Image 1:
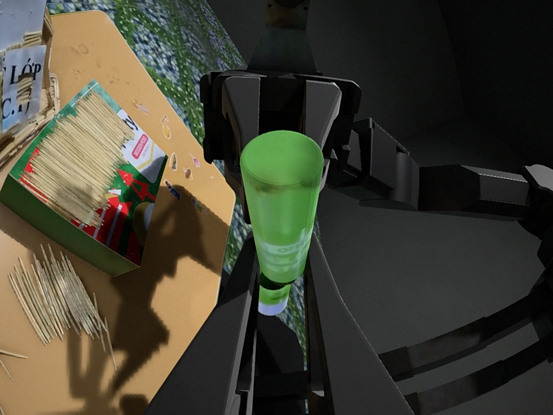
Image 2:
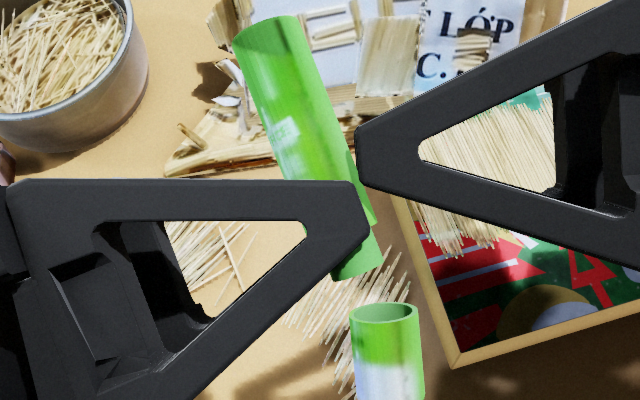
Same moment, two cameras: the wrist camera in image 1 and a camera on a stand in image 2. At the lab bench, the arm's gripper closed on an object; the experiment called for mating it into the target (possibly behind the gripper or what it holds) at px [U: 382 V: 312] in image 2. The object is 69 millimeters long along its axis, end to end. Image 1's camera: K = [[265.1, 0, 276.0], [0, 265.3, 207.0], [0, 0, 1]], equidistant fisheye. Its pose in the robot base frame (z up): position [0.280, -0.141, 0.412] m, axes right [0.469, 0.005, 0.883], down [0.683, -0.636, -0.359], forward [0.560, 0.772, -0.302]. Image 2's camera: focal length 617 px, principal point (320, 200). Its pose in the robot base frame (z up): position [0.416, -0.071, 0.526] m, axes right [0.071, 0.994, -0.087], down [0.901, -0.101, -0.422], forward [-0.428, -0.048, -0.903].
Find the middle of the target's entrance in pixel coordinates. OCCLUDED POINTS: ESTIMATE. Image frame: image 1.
(272, 276)
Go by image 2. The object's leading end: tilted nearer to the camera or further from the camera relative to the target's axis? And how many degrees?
5 degrees nearer
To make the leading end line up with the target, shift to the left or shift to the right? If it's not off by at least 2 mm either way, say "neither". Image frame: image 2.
right
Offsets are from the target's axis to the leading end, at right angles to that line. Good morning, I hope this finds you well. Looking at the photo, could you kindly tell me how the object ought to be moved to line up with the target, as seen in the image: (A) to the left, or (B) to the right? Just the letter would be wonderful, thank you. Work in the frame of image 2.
B
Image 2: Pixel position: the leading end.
(358, 271)
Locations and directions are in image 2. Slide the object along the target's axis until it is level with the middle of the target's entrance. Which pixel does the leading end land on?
(363, 318)
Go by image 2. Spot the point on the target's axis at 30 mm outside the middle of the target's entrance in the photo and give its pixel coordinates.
(372, 203)
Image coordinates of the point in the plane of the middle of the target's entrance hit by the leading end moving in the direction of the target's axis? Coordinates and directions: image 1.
(280, 286)
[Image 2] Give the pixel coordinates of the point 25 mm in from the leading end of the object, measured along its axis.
(323, 183)
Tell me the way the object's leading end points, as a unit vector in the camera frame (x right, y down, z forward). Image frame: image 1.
[0.02, 0.57, 0.82]
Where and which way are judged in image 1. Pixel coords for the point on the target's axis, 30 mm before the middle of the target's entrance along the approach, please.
(277, 233)
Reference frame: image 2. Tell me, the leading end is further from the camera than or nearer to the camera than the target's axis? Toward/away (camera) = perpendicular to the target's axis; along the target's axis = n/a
nearer
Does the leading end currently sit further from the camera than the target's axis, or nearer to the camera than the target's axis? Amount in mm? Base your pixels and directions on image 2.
3.8 mm nearer
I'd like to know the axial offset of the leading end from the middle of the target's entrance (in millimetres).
13.0
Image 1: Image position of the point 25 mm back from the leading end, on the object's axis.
(282, 244)
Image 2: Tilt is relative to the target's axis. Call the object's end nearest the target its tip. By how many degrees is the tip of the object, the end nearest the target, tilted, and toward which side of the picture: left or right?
16° to the right
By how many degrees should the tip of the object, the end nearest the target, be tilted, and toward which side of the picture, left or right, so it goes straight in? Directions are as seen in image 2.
16° to the left
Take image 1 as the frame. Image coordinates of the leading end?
(282, 269)
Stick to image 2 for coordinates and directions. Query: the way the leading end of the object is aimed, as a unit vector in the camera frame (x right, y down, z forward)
[0.37, 0.93, 0.01]
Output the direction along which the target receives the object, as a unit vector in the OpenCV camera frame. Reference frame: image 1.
[-0.07, 0.77, 0.63]
